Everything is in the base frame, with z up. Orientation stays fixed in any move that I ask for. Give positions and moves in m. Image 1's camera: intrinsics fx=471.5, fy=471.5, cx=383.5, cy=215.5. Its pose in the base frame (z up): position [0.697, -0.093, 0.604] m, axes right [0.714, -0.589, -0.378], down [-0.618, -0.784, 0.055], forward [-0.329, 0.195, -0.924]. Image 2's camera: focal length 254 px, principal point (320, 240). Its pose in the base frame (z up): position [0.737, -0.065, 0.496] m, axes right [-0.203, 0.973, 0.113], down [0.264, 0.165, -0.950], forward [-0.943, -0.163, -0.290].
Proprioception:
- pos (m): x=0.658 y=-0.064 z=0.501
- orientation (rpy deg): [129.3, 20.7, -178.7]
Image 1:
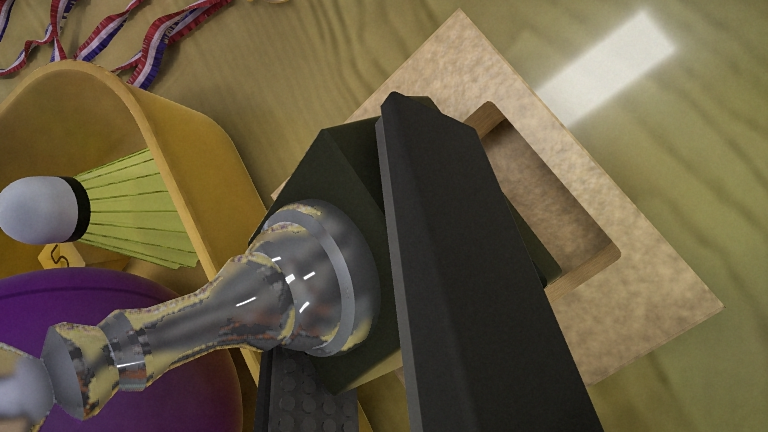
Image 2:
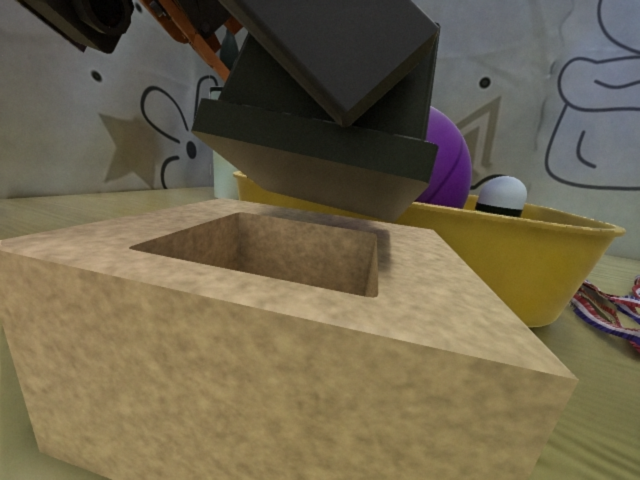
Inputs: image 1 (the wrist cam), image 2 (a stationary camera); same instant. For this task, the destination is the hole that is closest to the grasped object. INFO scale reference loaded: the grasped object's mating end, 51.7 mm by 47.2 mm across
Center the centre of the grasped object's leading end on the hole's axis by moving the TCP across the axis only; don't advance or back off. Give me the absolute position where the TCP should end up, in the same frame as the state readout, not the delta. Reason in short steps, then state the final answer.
Now at x=0.658 y=-0.064 z=0.501
Move by x=0.008 y=-0.006 z=0.000
x: 0.658 + 0.008 = 0.666
y: -0.064 - 0.006 = -0.070
z: 0.501 + 0.000 = 0.501
Final answer: x=0.666 y=-0.070 z=0.501
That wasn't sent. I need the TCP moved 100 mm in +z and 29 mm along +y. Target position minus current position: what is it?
x=0.000 y=0.029 z=0.100
